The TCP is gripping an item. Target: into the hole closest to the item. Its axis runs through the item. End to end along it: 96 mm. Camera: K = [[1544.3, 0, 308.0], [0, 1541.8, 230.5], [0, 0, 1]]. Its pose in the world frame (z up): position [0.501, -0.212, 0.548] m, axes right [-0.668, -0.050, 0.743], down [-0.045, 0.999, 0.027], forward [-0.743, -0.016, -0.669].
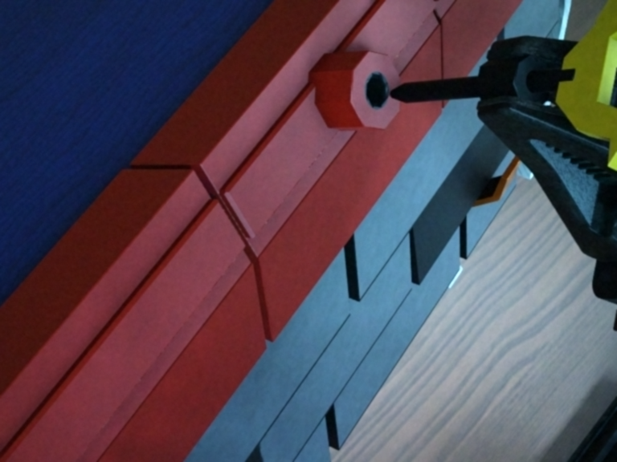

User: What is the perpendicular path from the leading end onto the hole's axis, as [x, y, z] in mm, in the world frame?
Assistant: [4.4, -0.6, 0.0]
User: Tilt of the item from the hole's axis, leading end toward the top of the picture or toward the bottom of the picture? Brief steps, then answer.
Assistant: Leading end at (392, 94)
50 mm back along its center line: (522, 82)
If it were straight, that would be at (538, 88)
The difference has a component of 5.9 px toward the top of the picture
At about 3.77 px/mm, that's 5.9 / 3.77 = 1.6 mm
Its back end leans asin(1.6 / 50) = 2° that way, so its leading end points toward the bottom of the picture
Final answer: Down
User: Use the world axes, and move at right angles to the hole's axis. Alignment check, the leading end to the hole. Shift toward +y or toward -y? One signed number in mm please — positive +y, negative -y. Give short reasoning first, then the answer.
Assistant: Move toward the bottom of the picture ≈ -1.2 mm, along [-0.14, 0.99, 0.00]
Move away from the viewer ≈ -4.3 mm, along [-0.99, -0.14, 0.00]
y: -1.2 × 0.99 + -4.3 × -0.14 = -0.6 mm
Final answer: -0.6
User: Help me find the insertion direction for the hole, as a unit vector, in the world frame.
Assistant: [0.00, 0.00, -1.00]
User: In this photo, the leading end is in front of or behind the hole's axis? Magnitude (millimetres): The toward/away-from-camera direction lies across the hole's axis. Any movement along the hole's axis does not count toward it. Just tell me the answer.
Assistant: 4.3 mm behind
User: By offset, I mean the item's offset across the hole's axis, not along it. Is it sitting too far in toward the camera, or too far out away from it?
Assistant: Too far out away from it
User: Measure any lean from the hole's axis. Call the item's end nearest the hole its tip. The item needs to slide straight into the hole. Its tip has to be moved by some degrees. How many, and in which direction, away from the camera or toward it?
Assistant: 8 degrees, toward the camera.
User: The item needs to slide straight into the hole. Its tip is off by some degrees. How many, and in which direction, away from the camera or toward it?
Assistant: 8 degrees, away from the camera.
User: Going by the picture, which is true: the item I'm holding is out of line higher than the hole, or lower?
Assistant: lower
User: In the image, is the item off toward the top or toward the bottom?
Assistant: Bottom
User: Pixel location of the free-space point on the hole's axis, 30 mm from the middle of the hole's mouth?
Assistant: (461, 86)
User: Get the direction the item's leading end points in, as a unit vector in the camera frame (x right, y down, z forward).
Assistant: [-0.64, -0.01, 0.77]
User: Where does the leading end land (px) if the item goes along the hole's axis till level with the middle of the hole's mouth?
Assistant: (386, 94)
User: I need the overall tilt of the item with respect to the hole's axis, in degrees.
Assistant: 8
